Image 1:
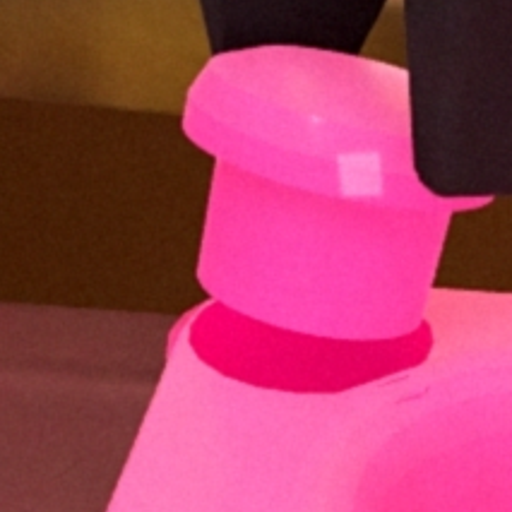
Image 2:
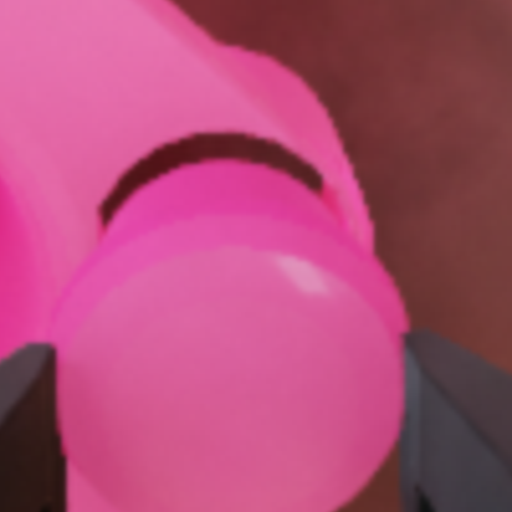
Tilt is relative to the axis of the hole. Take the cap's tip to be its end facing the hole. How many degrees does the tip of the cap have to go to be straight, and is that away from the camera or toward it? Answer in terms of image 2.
12°, away from the camera
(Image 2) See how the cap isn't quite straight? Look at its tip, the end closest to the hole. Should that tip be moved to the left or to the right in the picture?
Left
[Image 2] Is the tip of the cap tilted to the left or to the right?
The tip is tilted to the right.
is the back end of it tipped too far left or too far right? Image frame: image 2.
left
